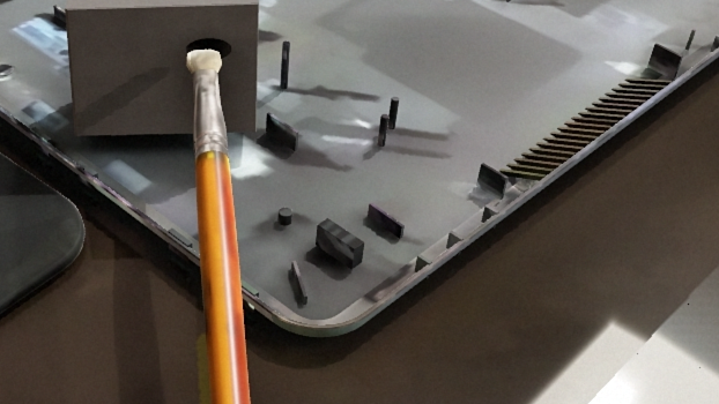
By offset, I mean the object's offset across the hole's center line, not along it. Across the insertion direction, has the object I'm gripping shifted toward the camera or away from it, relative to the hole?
It has shifted toward the camera.

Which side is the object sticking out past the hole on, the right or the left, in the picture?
left

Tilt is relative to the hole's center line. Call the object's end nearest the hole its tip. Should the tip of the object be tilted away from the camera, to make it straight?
Yes

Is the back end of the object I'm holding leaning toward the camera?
No.
